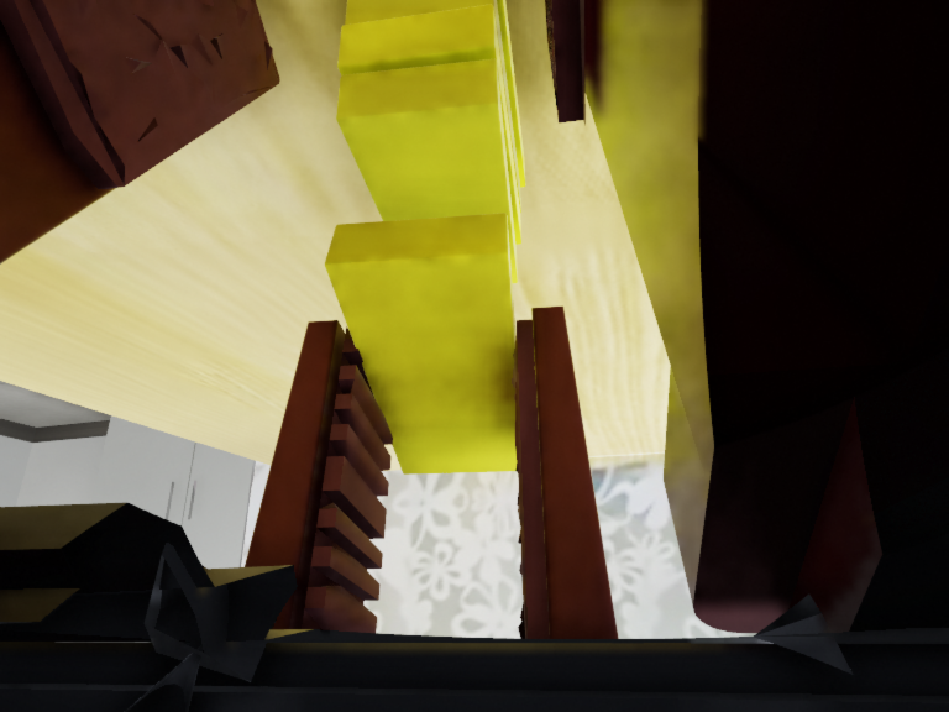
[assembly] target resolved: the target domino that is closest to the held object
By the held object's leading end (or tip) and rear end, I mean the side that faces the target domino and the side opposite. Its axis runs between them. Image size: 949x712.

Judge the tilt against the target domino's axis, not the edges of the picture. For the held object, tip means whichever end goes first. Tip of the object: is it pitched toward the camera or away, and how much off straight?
Away, 20°
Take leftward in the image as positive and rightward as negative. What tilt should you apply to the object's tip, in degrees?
3°
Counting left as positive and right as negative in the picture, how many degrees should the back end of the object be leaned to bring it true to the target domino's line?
-3°
